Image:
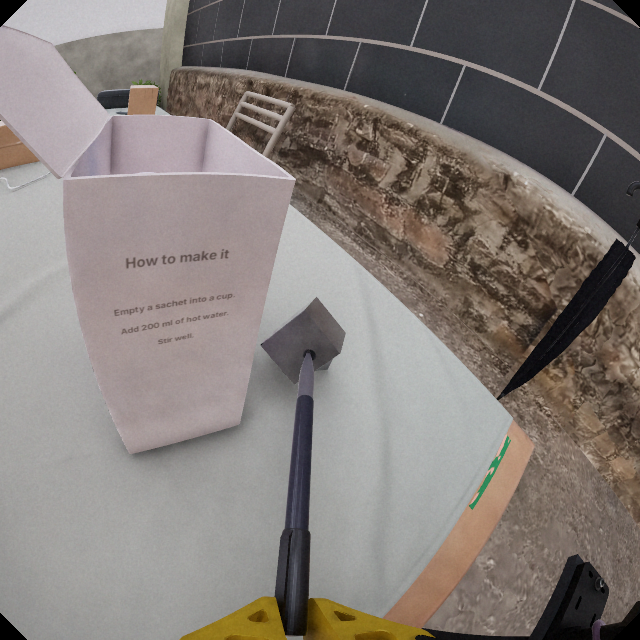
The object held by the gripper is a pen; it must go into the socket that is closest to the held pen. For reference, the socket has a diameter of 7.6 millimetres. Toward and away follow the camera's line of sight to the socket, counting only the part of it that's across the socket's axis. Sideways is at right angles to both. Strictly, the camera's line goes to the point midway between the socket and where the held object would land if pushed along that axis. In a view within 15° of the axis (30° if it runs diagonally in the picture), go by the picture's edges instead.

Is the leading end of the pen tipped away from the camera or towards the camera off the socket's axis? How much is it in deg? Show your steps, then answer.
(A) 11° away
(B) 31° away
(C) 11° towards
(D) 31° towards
Leading end at (308, 349)
50 mm back along its center line: (303, 413)
If it were straight, that would be at (287, 389)
The difference has a component of 17.0 px away from the camera
At about 1.77 px/mm, that's 17.0 / 1.77 = 9.6 mm
Its tail end leans asin(9.6 / 50) = 11° that way, so its leading end points towards the camera
=> C

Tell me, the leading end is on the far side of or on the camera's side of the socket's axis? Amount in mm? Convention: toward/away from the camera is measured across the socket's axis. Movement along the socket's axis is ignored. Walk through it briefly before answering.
Leading end at (308, 349), socket at (309, 355)
Gap along the axis ≈ 3.0 mm
Pushed straight in, it lands at (309, 348)
Its miss has a component of 6.7 px towards the camera
Scale that way ≈ 1.48 px/mm
Offset = 6.7 / 1.48 = 4.5 mm
=> Camera's side, 4.5 mm

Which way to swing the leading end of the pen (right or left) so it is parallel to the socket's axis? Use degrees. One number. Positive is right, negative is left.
+14

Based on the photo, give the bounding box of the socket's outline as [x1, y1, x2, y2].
[303, 349, 315, 361]

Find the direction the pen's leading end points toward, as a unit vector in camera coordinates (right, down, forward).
[0.02, -0.53, 0.85]

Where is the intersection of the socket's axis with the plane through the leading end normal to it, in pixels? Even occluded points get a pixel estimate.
(308, 357)
